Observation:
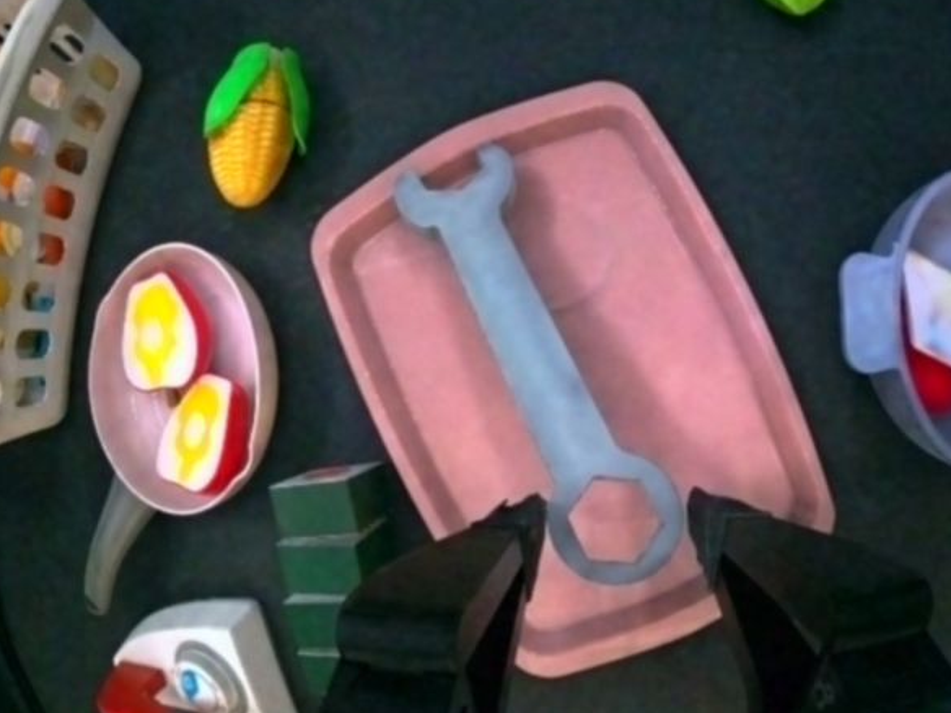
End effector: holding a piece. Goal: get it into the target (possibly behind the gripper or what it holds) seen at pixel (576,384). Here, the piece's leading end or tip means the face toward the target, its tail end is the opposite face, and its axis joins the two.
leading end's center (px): (520, 343)
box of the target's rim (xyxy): [317, 89, 832, 672]
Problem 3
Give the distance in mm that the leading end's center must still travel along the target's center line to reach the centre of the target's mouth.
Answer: Hard to tell when looking along the axis: roughly 9 to 29 mm. A side view would settle it.
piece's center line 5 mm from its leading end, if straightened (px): (519, 342)
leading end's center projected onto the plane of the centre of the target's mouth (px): (528, 347)
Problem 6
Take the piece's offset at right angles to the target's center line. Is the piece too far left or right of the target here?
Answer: left
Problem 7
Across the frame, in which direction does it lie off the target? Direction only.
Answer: left
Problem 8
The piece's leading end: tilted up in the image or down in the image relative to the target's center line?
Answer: down
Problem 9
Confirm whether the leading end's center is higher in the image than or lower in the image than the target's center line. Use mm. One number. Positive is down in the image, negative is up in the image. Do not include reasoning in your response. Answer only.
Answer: -13.5
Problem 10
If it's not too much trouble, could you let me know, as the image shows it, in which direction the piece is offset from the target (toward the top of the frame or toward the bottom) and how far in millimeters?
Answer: Toward the top of the frame, 13.5 mm
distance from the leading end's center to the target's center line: 22.1 mm
